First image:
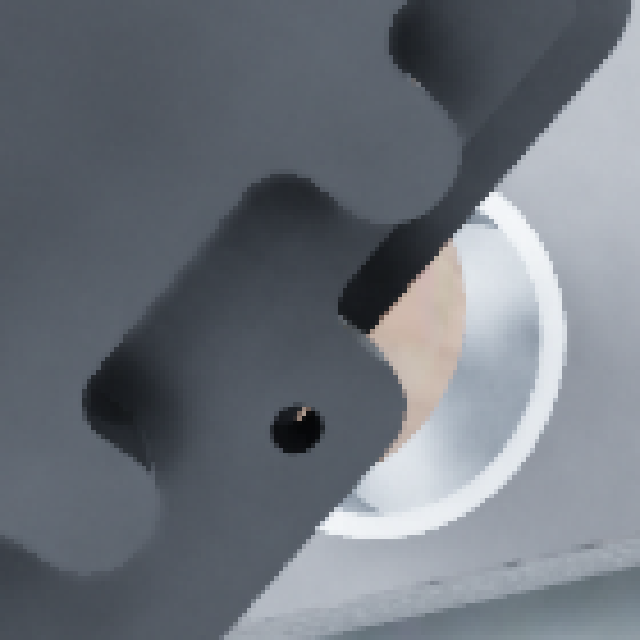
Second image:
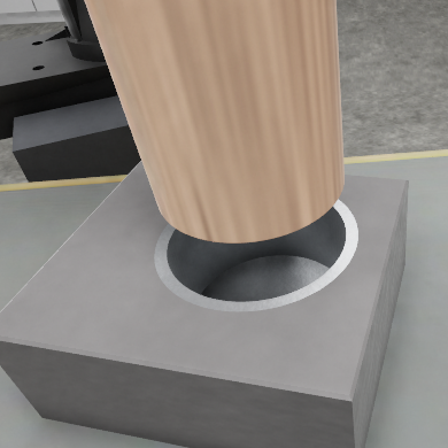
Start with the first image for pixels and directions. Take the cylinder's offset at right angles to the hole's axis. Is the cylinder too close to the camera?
No.
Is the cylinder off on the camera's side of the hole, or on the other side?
the other side
